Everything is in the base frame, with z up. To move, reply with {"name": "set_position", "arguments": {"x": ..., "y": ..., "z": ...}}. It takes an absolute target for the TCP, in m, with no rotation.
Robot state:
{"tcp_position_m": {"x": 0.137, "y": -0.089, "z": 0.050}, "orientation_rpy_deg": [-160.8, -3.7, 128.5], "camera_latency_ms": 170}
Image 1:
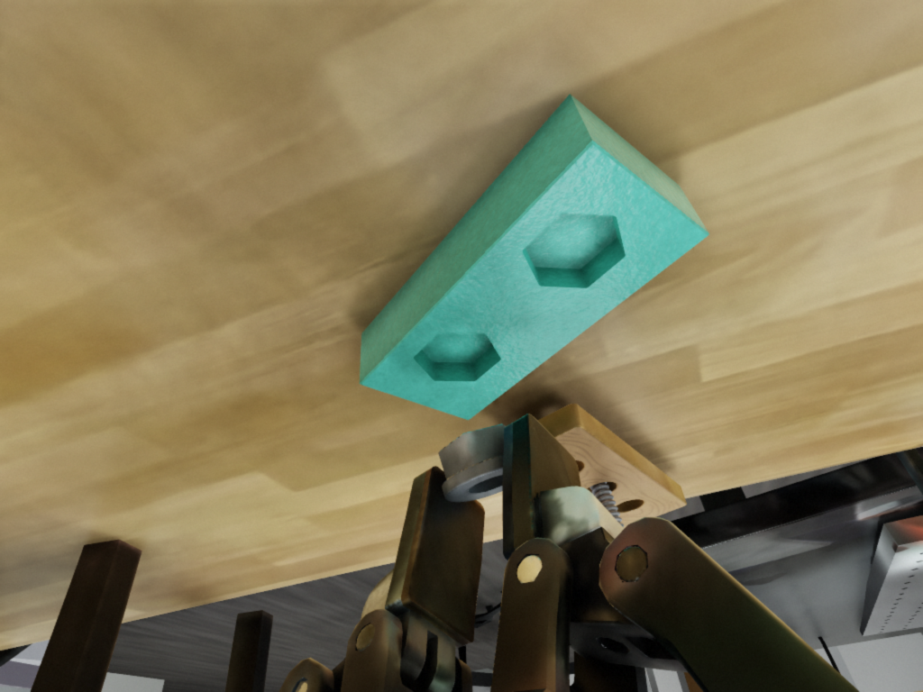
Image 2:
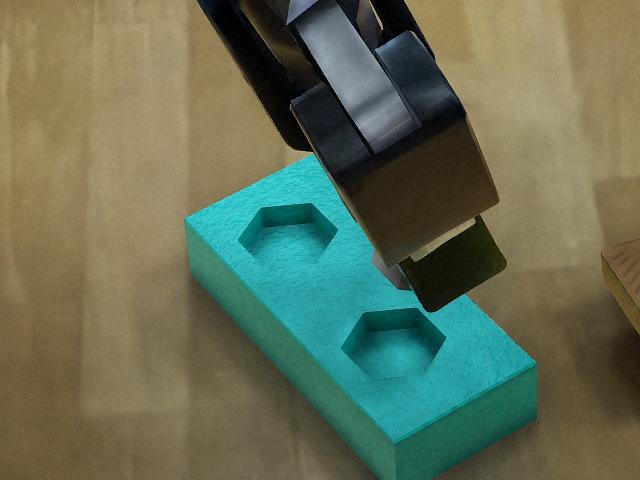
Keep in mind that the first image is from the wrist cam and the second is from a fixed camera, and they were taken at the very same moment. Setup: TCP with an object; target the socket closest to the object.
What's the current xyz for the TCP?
{"x": 0.137, "y": -0.089, "z": 0.050}

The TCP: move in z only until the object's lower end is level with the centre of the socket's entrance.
{"name": "set_position", "arguments": {"x": 0.137, "y": -0.089, "z": 0.026}}
